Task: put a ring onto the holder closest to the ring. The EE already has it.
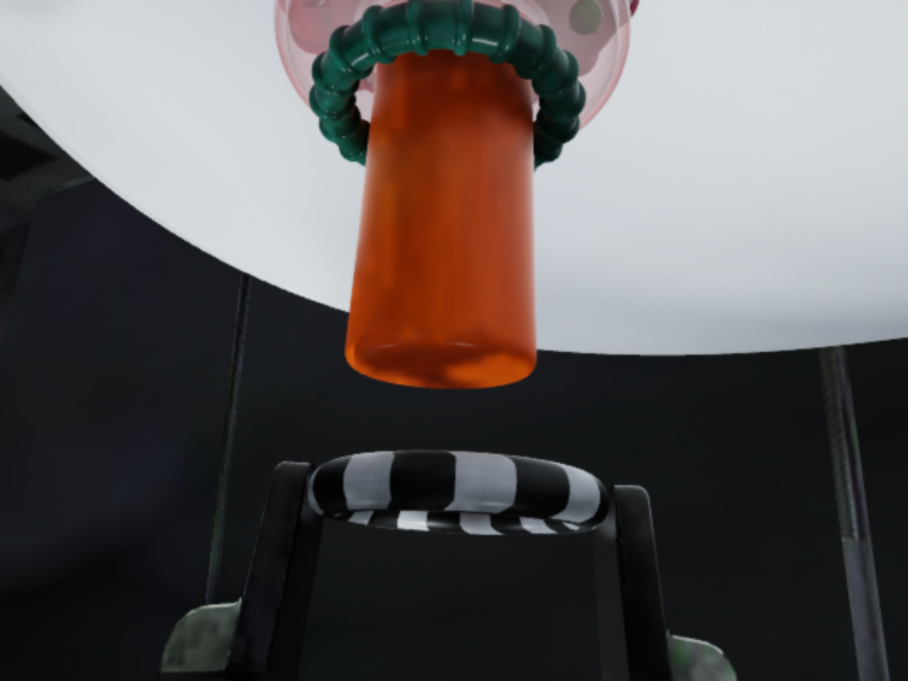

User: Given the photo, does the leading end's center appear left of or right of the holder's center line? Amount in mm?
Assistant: right, 5.1 mm
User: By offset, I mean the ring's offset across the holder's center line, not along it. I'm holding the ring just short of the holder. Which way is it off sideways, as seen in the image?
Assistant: Right.
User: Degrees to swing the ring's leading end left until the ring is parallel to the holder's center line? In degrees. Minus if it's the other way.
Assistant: 1
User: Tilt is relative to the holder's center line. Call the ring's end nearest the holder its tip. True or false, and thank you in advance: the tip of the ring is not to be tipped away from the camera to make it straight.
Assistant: True
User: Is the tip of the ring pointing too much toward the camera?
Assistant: No
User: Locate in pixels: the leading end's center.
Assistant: x=460, y=473
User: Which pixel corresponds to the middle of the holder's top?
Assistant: x=440, y=373
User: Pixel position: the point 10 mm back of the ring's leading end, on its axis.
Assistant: x=457, y=523
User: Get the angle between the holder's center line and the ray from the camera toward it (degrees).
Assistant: 77°
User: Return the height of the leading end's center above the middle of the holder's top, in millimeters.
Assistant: 20.4 mm
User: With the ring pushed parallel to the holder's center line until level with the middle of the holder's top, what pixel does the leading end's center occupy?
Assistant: x=463, y=378
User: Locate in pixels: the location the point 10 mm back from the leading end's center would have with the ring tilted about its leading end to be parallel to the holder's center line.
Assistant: x=458, y=523
